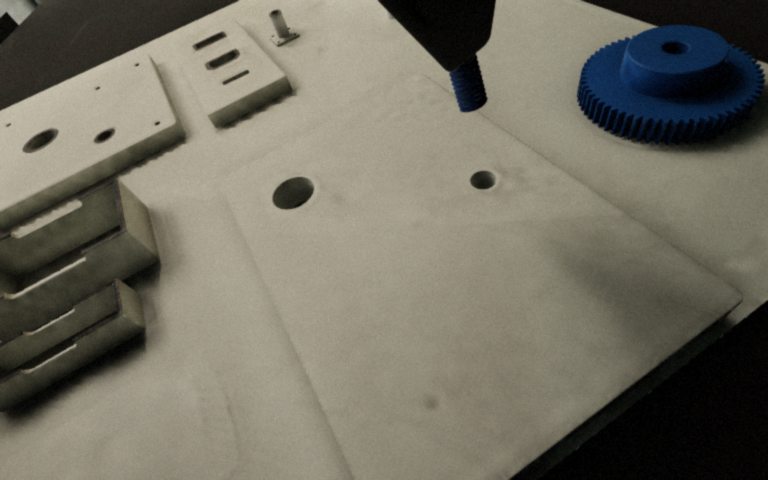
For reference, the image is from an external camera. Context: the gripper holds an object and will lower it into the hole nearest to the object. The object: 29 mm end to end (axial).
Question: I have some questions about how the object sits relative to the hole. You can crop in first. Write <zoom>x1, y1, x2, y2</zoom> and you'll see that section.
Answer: <zoom>340, 40, 560, 260</zoom>
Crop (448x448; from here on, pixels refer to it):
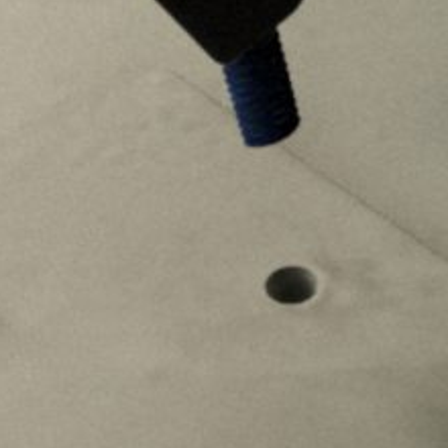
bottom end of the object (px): (271, 131)
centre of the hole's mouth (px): (292, 284)
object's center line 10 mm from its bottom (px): (252, 62)
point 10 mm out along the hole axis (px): (291, 241)
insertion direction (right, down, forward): [0.21, 0.59, 0.78]
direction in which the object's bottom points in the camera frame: [0.38, 0.69, 0.61]
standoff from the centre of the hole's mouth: 35 mm
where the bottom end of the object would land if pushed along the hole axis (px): (278, 303)
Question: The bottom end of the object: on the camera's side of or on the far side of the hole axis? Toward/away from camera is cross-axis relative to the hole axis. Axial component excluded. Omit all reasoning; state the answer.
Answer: camera's side
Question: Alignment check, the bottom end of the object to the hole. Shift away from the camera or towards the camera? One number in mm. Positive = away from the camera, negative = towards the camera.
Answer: 4
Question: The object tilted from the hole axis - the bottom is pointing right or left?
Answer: right
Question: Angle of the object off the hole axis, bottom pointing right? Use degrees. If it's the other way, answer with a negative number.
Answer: 12.0
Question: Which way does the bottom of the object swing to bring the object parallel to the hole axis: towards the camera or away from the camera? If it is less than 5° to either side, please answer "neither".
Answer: away
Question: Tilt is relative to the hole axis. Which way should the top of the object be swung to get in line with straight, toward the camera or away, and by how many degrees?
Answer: Toward the camera, 9.8°
